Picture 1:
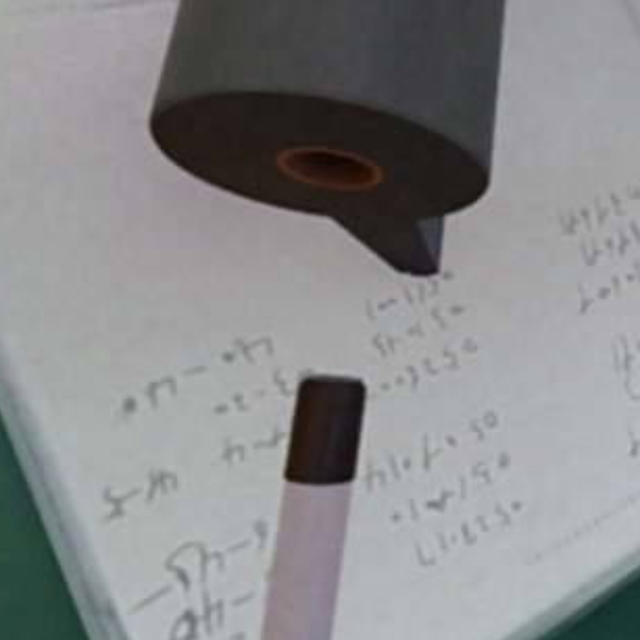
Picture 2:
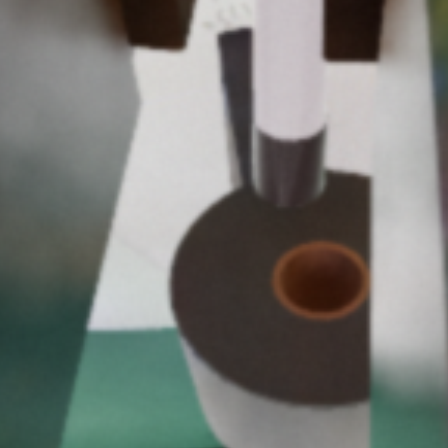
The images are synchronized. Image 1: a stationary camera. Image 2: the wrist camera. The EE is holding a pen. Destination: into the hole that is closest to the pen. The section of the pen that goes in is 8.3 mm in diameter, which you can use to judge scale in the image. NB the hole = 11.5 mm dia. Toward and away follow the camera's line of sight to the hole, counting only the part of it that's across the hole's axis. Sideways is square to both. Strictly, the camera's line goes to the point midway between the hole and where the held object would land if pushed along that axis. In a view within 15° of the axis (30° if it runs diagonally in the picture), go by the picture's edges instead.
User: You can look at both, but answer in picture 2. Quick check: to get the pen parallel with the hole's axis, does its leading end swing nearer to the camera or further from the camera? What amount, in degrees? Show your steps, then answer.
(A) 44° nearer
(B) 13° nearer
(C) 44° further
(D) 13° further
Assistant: If it were straight, the pen would be seen about 32° from end-on
It's seen about 45° from end-on
Its back end leans 45 - 32 = 13° further from the camera, so its leading end points nearer to the camera
=> D
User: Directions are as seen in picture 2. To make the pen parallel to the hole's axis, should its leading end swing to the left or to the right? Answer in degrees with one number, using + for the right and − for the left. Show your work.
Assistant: Leading end at (289,188)
20 mm back along its center line: (291,64)
If it were straight, that would be at (288,93)
The difference has a component of 1.6 px to the right
At about 9.56 px/mm, that's 1.6 / 9.56 = 0.2 mm
Its back end leans asin(0.2 / 20) = 1° that way, so its leading end points to the left
=> 1
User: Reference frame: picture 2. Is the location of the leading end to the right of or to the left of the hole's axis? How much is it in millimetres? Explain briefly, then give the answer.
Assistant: Leading end at (289,188), hole at (321,279)
Gap along the axis ≈ 27.9 mm
Pushed straight in, it lands at (290,281)
Its miss has a component of 31.2 px to the left
Scale that way ≈ 7.17 px/mm
Offset = 31.2 / 7.17 = 4.4 mm
=> left, 4.4 mm
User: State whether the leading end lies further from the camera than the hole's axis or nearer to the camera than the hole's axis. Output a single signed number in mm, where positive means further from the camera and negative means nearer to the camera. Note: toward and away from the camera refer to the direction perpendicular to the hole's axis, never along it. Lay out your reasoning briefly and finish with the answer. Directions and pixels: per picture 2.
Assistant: Picture 2: leading end at (289,188), hole at (321,279)
Picture 1: leading end at (334,378), hole at (331,169)
Let g be the gap along the axis, d the offset away from picture 2's camera, and s the offset to the right in picture 2
s ≈ -4.3 mm
In picture 2 it looks 11.6 mm out along the axis: 0.43 g + 0.9 d + 0.03 s = 11.6
In picture 1 it looks 25.7 mm out along the axis: 0.93 g + 0.37 d + 0.03 s = 25.7
Solving: g = 27.9 mm, d = -0.3 mm
=> -0.3
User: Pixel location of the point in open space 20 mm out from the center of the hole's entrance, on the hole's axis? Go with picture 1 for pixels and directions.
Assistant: (307,313)
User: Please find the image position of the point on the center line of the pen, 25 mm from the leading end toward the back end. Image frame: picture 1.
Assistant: (304,586)
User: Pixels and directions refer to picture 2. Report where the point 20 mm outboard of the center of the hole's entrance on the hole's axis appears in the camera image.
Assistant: (324,217)
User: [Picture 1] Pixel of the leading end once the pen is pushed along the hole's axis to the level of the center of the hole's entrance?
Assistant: (364,173)
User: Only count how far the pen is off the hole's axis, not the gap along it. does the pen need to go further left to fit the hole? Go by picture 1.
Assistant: yes
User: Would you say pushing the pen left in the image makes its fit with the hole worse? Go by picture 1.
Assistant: No
